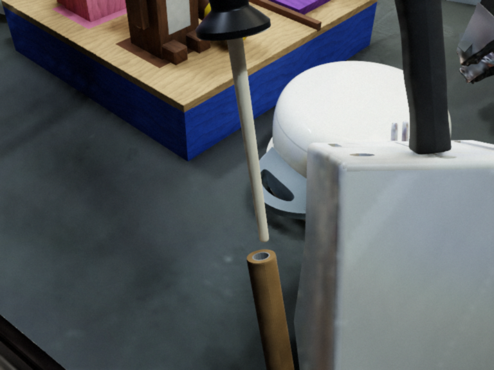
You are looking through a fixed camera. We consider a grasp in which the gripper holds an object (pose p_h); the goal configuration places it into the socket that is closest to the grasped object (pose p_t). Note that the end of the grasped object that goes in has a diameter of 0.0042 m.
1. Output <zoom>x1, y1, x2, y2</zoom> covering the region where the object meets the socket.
<zoom>190, 140, 320, 270</zoom>
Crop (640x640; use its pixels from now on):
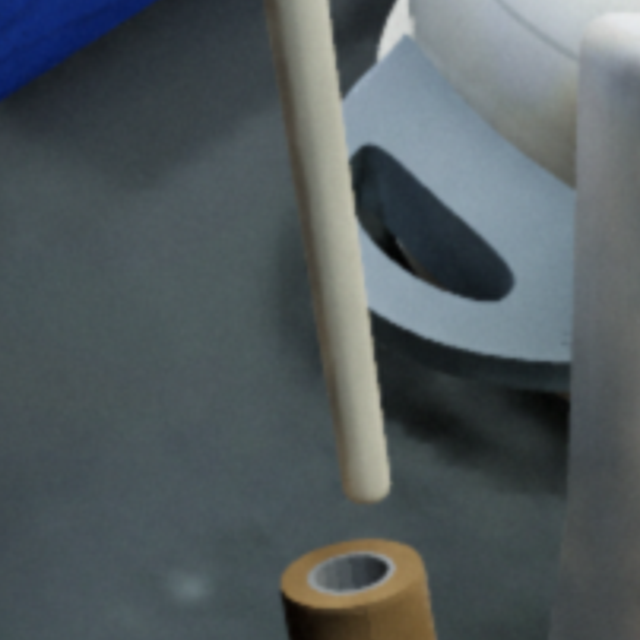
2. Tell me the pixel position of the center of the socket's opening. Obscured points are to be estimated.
[351, 573]
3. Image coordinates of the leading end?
[368, 496]
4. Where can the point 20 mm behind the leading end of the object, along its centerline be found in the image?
[334, 265]
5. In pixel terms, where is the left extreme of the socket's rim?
[313, 579]
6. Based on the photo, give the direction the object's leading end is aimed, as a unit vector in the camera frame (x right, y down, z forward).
[0.14, 0.89, 0.43]
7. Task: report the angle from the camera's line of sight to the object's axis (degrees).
58 degrees
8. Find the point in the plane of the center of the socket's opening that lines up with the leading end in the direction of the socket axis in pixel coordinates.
[373, 527]
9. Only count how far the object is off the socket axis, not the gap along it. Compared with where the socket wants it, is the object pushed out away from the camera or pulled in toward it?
Pushed out
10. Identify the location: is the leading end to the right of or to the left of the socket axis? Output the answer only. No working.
right
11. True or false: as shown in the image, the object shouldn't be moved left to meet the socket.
False
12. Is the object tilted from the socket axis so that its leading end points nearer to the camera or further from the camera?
further
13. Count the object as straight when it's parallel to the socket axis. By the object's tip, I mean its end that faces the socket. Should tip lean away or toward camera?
toward
